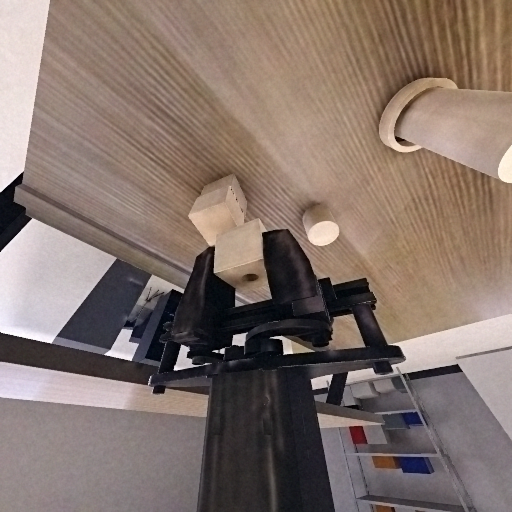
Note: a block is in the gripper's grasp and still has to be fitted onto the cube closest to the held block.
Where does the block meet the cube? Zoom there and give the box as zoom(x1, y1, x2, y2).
zoom(150, 170, 360, 380)
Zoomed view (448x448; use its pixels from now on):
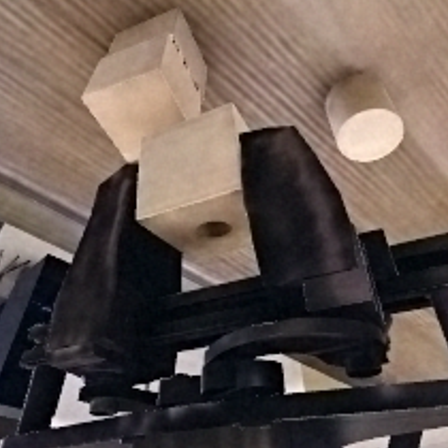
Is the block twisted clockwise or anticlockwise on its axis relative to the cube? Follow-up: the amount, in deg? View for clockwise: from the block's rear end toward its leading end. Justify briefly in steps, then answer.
Across its leading end, its midline runs from [166, 163] to [252, 133]
Matched to the cube, that would run from [164, 162] to [253, 135]
So it's rolled about 3° anticlockwise
Answer: 3° anticlockwise
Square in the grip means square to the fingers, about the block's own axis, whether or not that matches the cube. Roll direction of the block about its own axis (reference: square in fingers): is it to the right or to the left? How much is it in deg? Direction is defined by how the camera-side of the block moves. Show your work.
Across its leading end, its midline runs from [166, 163] to [252, 133]
Square in the fingers, that would run from [165, 163] to [253, 133]
So it's rolled about 1° to the left
Answer: 1° left
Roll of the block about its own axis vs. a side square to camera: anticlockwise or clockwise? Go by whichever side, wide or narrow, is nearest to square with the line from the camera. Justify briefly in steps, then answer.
Across its leading end, its midline runs from [166, 163] to [252, 133]
Square to the camera, that would run from [159, 151] to [256, 146]
So it's rolled about 24° anticlockwise
Answer: Anticlockwise
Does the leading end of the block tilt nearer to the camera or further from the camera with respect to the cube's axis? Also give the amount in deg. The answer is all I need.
11° nearer
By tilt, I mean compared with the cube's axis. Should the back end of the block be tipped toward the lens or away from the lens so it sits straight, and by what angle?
Toward the lens, 11°
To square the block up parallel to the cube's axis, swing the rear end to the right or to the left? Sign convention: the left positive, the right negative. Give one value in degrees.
7
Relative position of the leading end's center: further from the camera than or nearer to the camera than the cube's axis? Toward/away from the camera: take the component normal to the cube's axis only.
Nearer
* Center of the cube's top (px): [141, 120]
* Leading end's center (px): [207, 149]
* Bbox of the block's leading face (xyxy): [137, 99, 269, 186]
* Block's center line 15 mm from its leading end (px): [210, 190]
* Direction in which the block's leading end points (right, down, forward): [-0.08, -0.83, 0.55]
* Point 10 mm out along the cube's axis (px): [137, 138]
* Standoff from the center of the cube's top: 19.9 mm
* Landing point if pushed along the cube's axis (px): [210, 112]
